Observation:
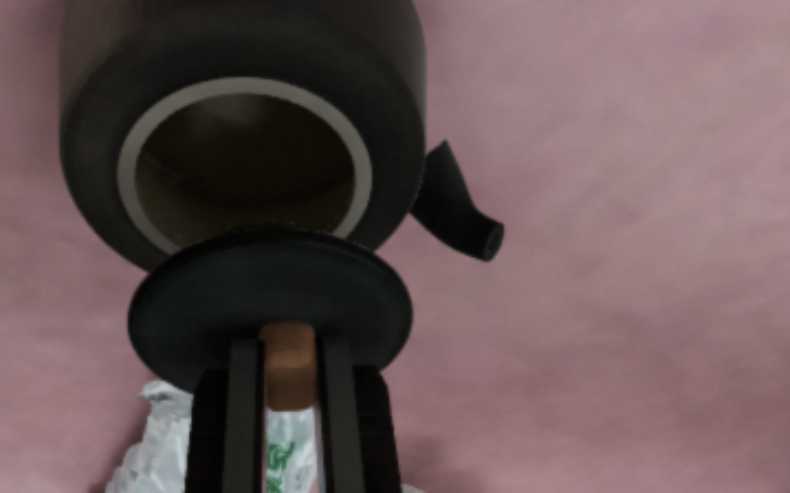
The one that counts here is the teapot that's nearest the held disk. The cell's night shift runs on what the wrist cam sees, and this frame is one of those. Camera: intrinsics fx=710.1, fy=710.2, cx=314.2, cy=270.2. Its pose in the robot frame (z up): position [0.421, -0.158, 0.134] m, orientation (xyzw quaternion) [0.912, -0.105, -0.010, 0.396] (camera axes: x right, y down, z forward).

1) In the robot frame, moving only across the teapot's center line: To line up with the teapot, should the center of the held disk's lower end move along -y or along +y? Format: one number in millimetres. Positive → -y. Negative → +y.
-12.7

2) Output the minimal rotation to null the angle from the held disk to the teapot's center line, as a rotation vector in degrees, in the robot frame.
[-3, 0, 0]

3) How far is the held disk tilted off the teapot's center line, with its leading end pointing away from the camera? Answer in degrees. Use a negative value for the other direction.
-2.7

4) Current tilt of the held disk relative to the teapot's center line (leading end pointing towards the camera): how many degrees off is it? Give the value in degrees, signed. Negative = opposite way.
+2.7

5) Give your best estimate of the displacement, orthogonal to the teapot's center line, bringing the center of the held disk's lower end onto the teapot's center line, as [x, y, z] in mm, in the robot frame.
[-2.1, 12.7, 0.0]

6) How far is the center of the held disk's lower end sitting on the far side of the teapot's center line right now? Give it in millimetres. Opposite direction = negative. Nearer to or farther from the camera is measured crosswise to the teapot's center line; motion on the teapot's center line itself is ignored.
+11.8

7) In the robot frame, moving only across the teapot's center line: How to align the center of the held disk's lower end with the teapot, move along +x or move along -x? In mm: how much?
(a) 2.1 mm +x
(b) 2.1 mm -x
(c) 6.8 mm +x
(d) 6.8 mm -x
b

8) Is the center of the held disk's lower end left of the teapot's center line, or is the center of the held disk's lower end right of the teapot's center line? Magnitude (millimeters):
5.2 mm right

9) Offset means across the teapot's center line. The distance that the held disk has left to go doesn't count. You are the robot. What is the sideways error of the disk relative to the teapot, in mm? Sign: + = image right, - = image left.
+5.2 mm

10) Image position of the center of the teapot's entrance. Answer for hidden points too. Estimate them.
(246, 189)

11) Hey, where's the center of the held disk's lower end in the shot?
(270, 287)

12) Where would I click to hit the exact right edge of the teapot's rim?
(356, 188)

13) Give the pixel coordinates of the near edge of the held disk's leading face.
(271, 220)

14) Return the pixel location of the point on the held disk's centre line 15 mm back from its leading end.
(272, 342)

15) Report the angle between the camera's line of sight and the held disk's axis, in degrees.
50.5

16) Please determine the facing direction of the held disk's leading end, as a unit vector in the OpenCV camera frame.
[-0.07, -0.76, 0.65]

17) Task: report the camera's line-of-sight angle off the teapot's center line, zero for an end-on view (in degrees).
39.9

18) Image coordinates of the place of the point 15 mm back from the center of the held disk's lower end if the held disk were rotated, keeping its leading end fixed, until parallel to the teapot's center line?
(272, 340)

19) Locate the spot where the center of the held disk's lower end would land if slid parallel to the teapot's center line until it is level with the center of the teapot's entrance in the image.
(269, 226)
